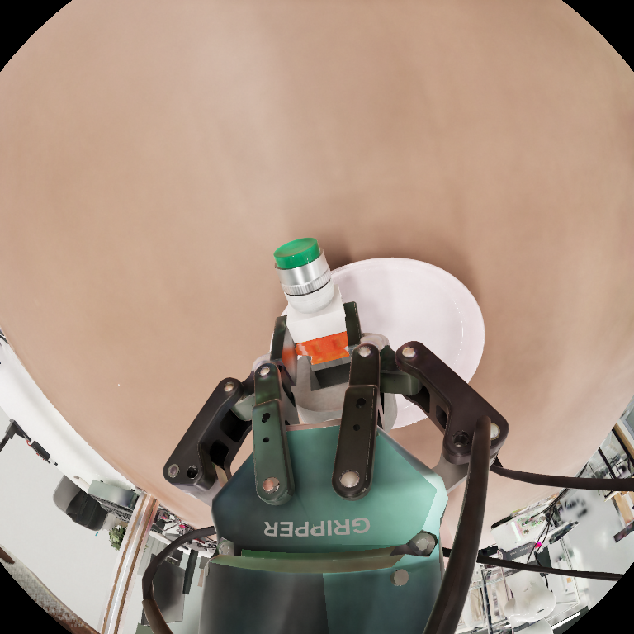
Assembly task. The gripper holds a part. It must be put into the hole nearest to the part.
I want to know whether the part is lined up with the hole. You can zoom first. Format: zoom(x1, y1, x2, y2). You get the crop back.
zoom(230, 210, 450, 430)
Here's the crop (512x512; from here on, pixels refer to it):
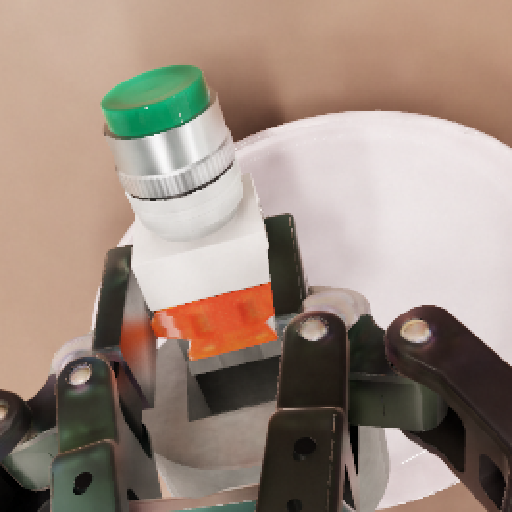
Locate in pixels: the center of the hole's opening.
(246, 371)
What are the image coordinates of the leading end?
(241, 351)
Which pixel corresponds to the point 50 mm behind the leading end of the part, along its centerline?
(192, 207)
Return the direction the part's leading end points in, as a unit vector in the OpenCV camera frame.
[0.27, 0.78, 0.56]
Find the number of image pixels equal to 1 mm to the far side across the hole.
2.3
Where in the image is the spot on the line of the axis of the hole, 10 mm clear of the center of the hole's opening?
(236, 344)
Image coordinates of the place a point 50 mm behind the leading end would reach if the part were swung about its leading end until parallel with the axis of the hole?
(188, 198)
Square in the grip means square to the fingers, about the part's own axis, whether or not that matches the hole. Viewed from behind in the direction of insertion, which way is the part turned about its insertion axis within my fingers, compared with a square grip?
Anticlockwise
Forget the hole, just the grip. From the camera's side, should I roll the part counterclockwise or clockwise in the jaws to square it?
clockwise
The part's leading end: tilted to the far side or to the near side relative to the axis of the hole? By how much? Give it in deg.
Far side, 6°
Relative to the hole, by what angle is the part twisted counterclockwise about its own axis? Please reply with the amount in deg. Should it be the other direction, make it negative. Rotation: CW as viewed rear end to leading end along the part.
-1
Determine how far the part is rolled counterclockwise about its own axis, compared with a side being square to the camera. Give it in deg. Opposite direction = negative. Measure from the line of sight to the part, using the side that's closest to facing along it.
-8
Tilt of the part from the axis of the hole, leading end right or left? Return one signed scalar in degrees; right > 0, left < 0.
0
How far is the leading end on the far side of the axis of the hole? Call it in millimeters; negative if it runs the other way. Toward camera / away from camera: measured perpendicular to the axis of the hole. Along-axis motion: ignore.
5
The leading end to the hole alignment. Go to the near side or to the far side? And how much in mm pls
Near side, 5 mm
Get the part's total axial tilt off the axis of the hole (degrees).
6°
